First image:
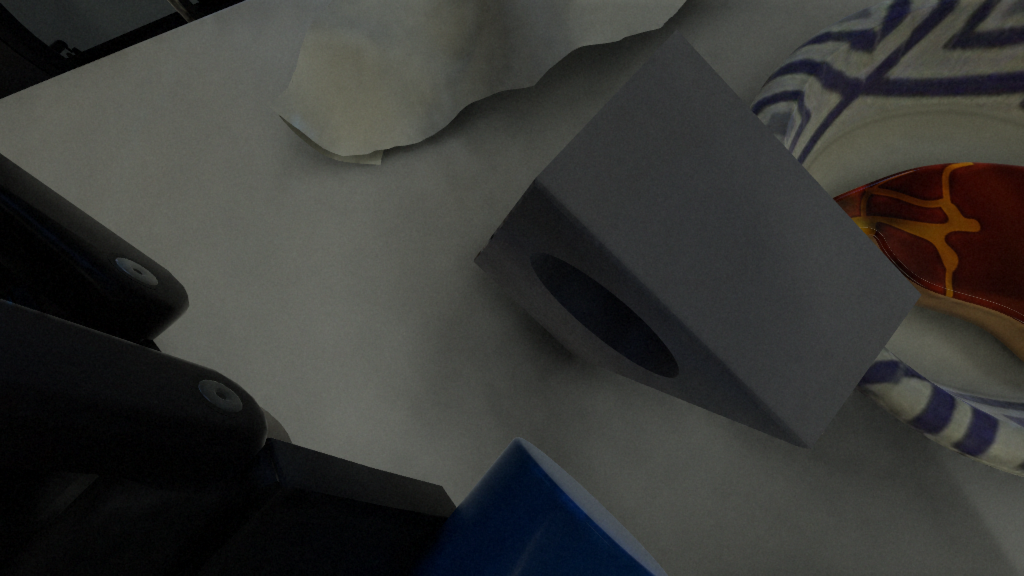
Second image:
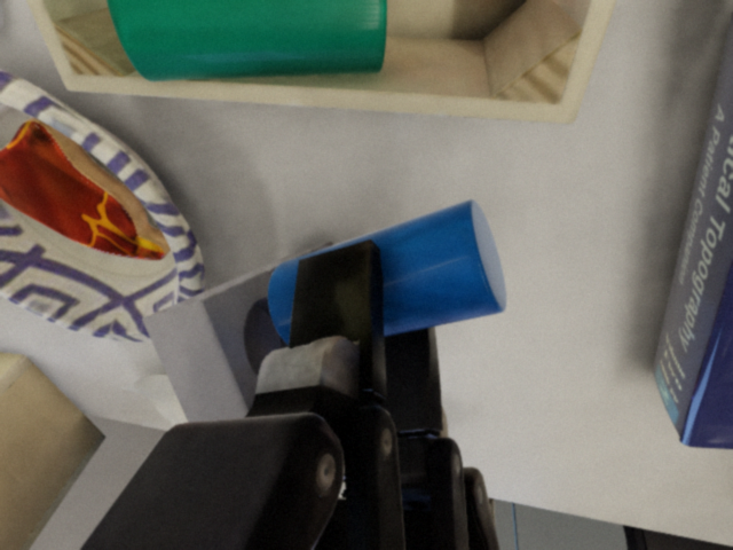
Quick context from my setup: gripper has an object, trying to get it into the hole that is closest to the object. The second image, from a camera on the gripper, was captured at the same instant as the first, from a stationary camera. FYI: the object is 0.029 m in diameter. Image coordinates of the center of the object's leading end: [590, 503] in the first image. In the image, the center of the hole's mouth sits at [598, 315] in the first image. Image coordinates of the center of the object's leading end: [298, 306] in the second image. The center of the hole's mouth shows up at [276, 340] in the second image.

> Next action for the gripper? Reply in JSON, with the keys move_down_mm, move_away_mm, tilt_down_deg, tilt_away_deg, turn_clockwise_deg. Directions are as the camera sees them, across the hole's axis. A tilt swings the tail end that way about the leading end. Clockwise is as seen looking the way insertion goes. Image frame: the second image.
{"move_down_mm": 9.7, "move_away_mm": 16.6, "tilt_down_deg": 0, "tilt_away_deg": 1, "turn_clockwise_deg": 0}
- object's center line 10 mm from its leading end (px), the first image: [547, 560]
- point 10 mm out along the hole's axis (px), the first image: [563, 356]
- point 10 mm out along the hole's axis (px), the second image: [298, 336]
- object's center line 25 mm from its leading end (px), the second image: [368, 287]
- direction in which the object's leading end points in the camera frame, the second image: [-0.86, 0.25, 0.44]
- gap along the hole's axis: 24.7 mm
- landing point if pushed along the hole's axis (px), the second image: [239, 321]
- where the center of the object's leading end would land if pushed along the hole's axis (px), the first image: [691, 376]
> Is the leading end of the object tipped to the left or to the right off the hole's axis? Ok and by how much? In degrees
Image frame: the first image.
1° left
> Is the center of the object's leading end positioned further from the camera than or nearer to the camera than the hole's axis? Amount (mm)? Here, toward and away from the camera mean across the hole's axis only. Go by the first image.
7.0 mm nearer
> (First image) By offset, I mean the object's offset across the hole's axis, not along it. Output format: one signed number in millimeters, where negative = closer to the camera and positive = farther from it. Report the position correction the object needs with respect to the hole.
7.0
